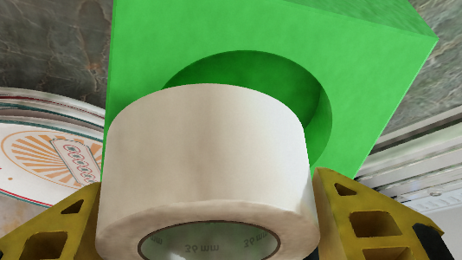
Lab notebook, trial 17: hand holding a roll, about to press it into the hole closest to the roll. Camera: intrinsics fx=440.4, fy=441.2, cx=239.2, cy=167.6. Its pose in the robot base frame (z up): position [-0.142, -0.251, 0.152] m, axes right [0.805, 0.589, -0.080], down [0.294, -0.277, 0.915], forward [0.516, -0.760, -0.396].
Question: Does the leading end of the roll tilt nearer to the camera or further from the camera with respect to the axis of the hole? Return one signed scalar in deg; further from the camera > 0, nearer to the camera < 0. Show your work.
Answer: If it were straight, the roll would be seen about 41° from end-on
It's seen about 57° from end-on
Its back end leans 57 - 41 = 16° further from the camera, so its leading end points nearer to the camera
Answer: -16

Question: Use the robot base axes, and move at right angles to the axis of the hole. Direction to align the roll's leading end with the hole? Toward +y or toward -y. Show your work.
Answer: Move to the right ≈ 12.4 mm, along [0.80, 0.58, -0.15]
Move further from the camera ≈ 3.7 mm, along [0.59, -0.71, 0.39]
y: 12.4 × 0.58 + 3.7 × -0.71 = 4.6 mm
Answer: +y

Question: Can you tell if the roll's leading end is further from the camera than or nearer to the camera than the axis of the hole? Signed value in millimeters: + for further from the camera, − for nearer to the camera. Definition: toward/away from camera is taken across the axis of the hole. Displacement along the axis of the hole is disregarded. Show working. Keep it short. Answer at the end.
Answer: Leading end at x=207, y=147, hole at x=241, y=133
Gap along the axis ≈ 11.3 mm
Pushed straight in, it lands at x=207, y=127
Its miss has a component of 7.9 px nearer to the camera
Scale that way ≈ 2.16 px/mm
Offset = 7.9 / 2.16 = 3.7 mm
Answer: -3.7

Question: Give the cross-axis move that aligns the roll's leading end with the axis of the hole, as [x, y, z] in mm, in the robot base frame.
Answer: [12.1, 4.6, -0.4]

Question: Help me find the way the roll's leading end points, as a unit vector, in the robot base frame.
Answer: [-0.04, -0.18, -0.98]

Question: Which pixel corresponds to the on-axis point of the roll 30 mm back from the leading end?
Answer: x=209, y=229

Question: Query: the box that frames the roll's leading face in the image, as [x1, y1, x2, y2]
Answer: [106, 82, 303, 192]

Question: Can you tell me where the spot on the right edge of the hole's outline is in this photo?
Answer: x=331, y=128

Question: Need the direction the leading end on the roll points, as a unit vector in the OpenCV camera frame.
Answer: [-0.06, -0.86, 0.51]

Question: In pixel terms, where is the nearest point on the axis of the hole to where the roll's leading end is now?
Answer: x=243, y=153

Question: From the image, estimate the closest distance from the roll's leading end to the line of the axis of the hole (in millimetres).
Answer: 12.9 mm
